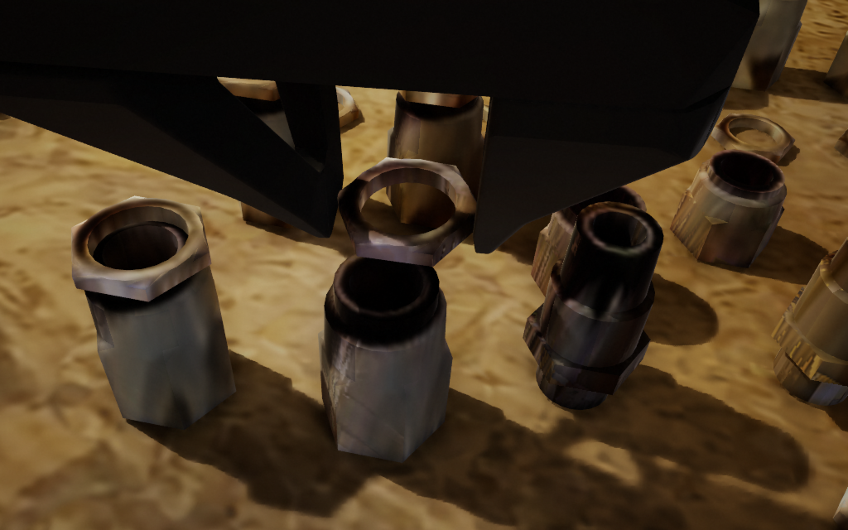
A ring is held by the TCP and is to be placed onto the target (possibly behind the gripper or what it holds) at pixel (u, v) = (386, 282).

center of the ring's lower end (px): x=408, y=214
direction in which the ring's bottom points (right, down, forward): [0.01, 0.67, 0.74]
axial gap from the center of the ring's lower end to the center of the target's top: 10.8 mm
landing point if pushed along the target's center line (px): x=406, y=255
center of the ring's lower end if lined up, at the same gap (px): x=387, y=241
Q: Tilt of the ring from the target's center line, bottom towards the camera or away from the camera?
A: away
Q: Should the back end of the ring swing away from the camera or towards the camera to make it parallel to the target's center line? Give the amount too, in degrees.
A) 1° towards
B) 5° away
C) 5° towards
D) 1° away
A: B
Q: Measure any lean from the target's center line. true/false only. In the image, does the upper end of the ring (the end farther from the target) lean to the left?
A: true
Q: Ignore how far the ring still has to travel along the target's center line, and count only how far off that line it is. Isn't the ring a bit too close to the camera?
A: No
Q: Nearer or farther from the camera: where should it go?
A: nearer
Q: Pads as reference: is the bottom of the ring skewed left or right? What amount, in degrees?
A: 0°
